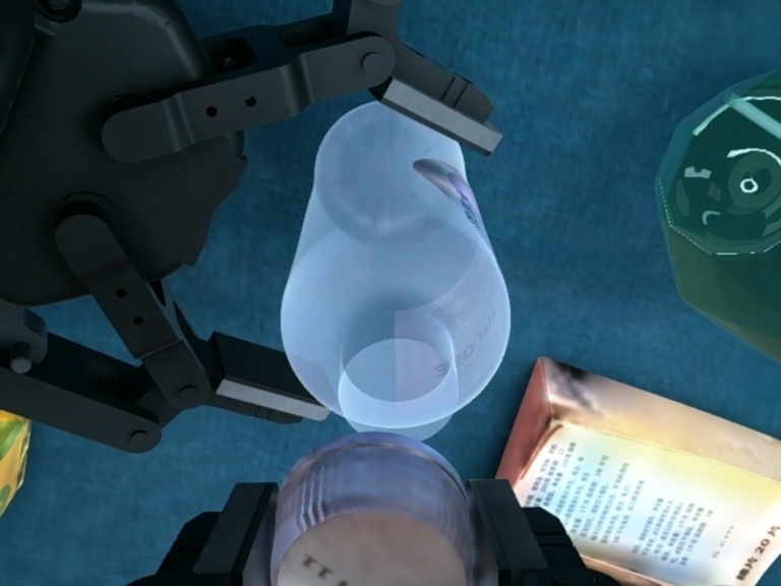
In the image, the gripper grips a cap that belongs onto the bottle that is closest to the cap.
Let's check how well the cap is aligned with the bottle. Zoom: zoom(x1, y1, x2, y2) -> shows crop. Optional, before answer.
zoom(120, 196, 510, 586)
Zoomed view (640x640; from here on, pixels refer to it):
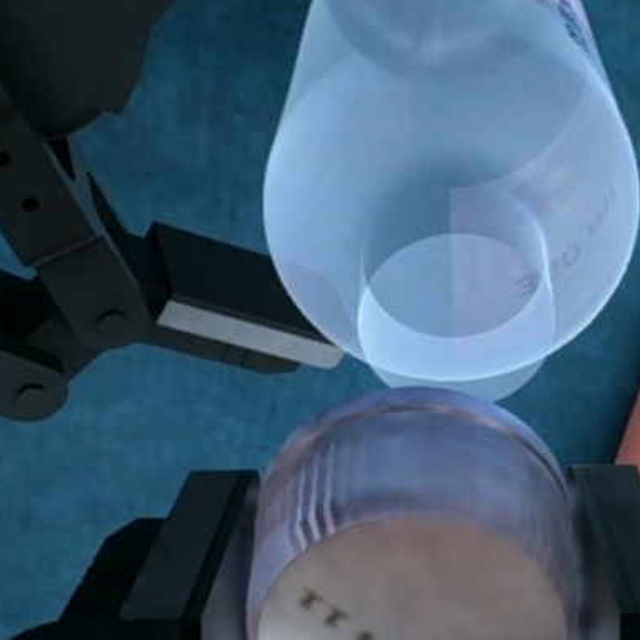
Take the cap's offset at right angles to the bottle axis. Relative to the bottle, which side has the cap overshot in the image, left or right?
Left
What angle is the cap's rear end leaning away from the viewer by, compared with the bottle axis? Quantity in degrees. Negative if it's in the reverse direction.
4
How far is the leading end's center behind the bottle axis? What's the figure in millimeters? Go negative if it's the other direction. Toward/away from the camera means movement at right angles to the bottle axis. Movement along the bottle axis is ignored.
4.6
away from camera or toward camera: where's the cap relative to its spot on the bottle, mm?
away from camera, 4.6 mm
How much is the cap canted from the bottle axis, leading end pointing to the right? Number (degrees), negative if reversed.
0
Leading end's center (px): x=413, y=515
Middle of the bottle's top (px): x=456, y=323
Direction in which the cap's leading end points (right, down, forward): [-0.02, -0.43, 0.90]
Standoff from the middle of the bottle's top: 33.6 mm
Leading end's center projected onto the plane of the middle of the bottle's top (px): x=412, y=357
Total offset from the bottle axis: 7.4 mm
